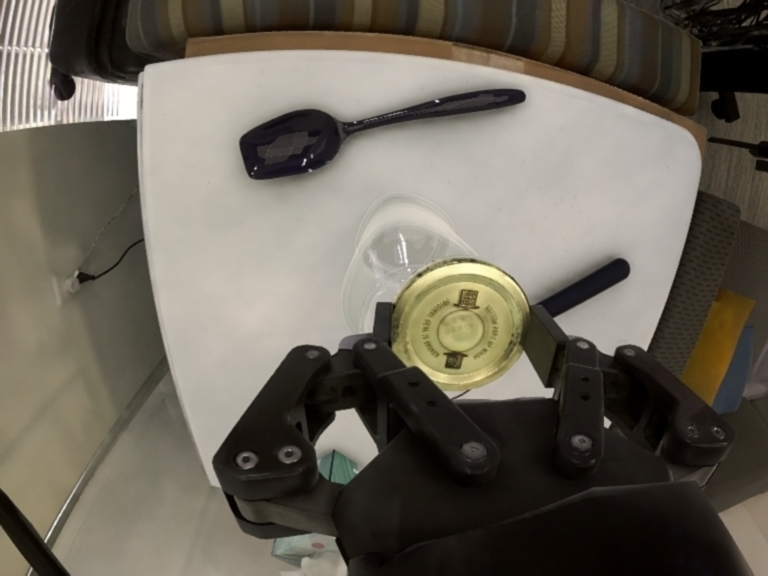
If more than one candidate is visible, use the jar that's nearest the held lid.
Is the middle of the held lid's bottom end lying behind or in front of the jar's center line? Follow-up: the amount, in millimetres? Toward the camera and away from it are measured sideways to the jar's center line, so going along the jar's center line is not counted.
5 mm in front
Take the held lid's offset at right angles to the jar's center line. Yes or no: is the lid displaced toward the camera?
Yes
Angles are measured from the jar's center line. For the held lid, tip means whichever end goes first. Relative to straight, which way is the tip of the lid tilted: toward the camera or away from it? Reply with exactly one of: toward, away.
away
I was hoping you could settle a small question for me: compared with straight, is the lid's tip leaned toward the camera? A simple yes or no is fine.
No
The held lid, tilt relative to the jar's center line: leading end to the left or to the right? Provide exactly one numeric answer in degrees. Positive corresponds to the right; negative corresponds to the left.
1
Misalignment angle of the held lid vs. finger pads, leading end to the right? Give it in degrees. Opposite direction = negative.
0
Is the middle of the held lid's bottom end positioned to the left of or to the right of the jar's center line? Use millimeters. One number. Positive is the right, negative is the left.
19
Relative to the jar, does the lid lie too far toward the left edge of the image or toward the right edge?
It lies too far toward the right edge.
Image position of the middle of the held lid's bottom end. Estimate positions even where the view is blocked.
[458, 322]
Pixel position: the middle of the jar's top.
[419, 333]
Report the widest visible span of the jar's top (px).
120
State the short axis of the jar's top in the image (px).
102
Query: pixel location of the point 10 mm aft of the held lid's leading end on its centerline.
[461, 331]
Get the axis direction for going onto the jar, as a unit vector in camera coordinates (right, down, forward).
[0.00, -0.40, 0.91]
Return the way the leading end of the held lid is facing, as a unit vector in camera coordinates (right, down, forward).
[0.03, -0.36, 0.93]
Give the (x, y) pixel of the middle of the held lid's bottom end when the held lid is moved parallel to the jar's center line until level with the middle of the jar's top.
[456, 315]
